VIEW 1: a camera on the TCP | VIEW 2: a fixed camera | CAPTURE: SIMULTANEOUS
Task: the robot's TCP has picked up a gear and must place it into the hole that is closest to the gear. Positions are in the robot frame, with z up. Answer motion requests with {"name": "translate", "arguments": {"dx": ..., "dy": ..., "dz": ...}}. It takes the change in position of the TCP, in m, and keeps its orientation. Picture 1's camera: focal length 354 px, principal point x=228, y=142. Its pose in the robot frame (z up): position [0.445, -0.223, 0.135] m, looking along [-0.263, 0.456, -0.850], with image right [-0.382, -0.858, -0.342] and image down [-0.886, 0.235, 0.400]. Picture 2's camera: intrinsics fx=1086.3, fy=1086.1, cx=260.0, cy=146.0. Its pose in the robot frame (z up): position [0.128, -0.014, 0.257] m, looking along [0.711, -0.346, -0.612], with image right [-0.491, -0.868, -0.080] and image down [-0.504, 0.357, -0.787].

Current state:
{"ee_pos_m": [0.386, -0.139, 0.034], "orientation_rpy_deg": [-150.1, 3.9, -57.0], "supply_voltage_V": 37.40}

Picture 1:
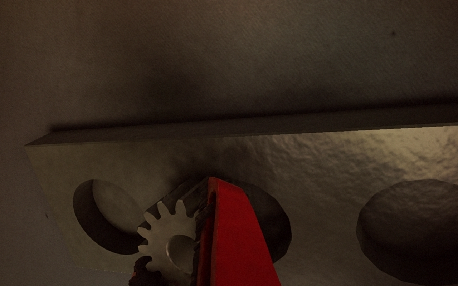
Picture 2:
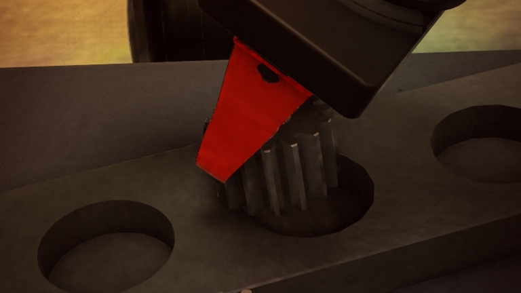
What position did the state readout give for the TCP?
[0.386, -0.139, 0.034]
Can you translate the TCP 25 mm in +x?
{"name": "translate", "arguments": {"dx": 0.025, "dy": 0.000, "dz": 0.000}}
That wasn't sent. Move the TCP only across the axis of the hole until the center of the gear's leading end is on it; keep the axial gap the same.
{"name": "translate", "arguments": {"dx": -0.007, "dy": -0.007, "dz": 0.000}}
